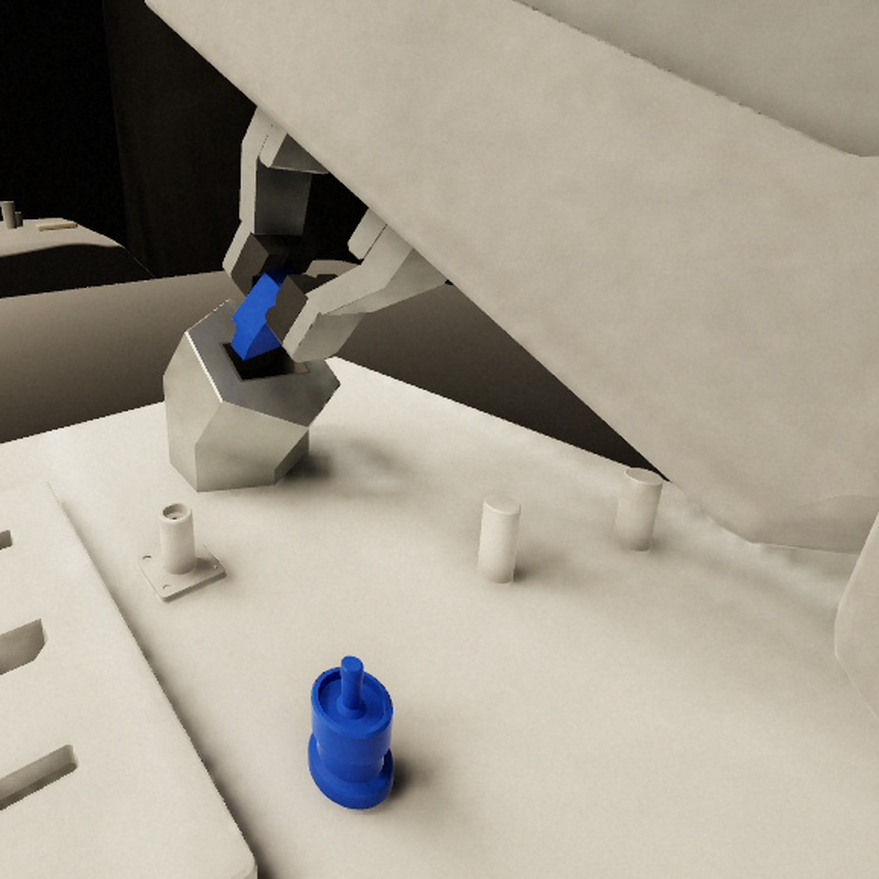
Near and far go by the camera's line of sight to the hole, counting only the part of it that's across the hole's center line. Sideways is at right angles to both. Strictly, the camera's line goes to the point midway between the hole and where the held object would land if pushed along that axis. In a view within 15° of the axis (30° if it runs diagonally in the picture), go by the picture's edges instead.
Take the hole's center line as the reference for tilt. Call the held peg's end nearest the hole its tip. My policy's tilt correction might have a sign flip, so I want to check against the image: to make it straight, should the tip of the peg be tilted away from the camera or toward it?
The tip should be tilted toward the camera.

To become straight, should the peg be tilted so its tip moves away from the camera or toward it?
It should be tilted so its tip moves toward the camera.

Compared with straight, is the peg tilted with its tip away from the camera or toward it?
It's tilted with its tip away from the camera.

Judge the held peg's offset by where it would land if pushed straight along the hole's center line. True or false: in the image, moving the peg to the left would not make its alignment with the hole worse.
False

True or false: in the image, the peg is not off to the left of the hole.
False

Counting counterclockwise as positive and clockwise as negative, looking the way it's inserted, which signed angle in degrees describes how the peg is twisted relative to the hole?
10°

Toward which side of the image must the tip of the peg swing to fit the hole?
Left

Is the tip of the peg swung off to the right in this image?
Yes.

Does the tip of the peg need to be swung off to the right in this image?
No.

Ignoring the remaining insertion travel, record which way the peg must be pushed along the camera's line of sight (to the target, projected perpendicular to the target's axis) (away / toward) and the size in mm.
Away, 5.0 mm

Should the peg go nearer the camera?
No
